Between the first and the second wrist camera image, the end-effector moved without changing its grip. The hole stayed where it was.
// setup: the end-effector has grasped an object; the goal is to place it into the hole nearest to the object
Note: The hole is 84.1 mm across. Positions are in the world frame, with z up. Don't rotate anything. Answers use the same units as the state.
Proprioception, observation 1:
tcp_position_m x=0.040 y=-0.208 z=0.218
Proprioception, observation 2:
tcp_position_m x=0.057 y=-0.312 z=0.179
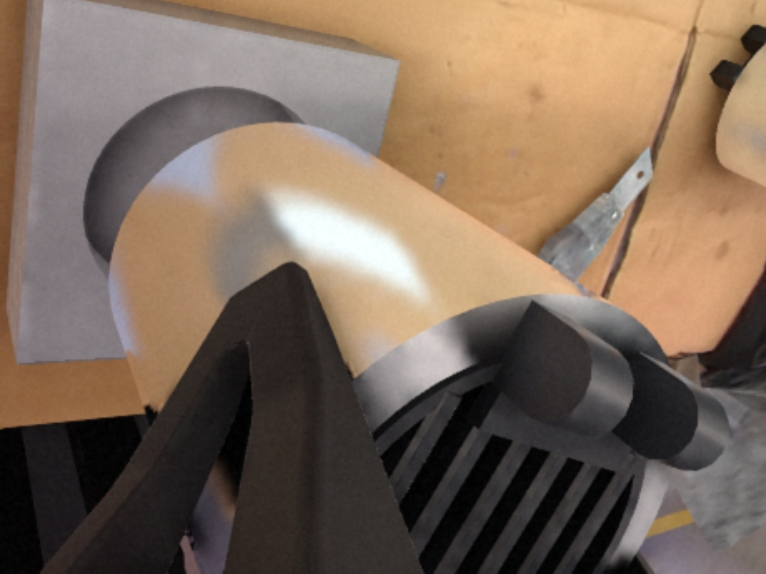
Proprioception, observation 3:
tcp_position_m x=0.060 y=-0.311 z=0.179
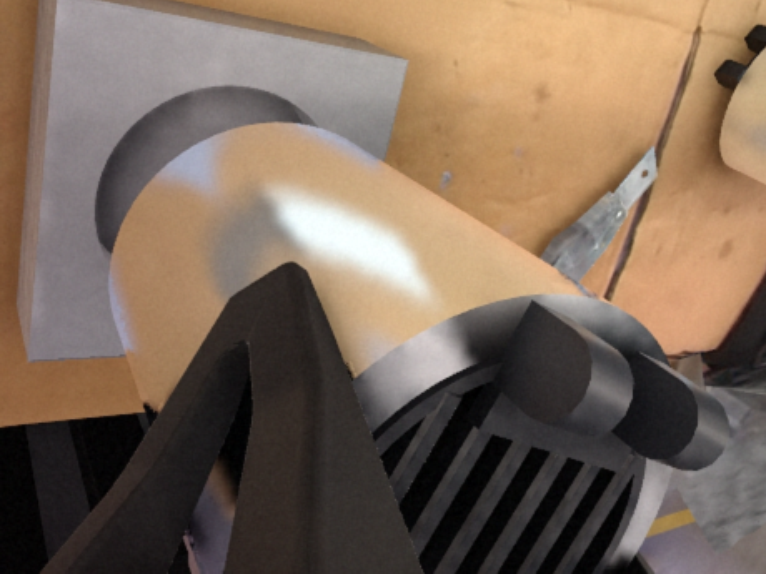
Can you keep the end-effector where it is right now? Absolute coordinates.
x=0.060 y=-0.311 z=0.179
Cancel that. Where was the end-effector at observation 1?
x=0.040 y=-0.208 z=0.218
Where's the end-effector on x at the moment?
0.060 m
